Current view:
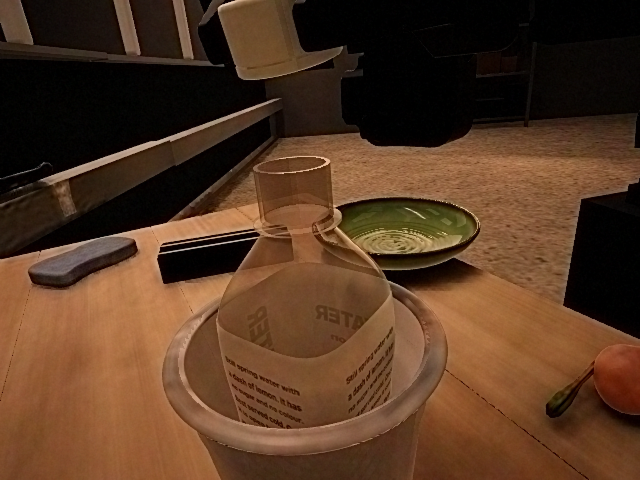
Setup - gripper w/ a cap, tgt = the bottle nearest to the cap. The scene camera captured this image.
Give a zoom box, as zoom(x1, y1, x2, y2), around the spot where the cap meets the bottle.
zoom(160, 0, 420, 260)
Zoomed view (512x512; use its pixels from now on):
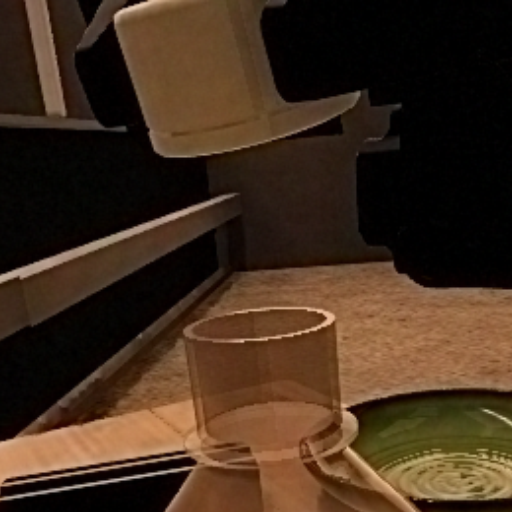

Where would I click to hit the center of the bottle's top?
(259, 322)

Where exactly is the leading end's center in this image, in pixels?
(256, 123)

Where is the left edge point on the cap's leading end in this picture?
(155, 151)

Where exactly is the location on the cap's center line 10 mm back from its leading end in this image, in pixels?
(238, 52)

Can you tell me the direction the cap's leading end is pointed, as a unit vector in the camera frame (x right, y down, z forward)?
[0.23, 0.81, 0.54]

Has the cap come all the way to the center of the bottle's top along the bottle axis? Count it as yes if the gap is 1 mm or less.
No

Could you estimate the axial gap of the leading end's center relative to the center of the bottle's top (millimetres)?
29.7

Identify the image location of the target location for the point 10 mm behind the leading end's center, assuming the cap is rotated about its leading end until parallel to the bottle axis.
(249, 50)

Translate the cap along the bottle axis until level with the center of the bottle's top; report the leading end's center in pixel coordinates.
(275, 317)

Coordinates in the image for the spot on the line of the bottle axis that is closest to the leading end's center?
(238, 124)

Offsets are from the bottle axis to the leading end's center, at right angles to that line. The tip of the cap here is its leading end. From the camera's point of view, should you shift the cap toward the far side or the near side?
The near side

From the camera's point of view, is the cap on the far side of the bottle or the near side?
The far side

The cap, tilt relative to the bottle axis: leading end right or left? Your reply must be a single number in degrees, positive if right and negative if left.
9.5

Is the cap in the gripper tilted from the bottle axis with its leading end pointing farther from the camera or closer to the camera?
Farther

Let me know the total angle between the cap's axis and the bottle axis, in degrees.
14.3
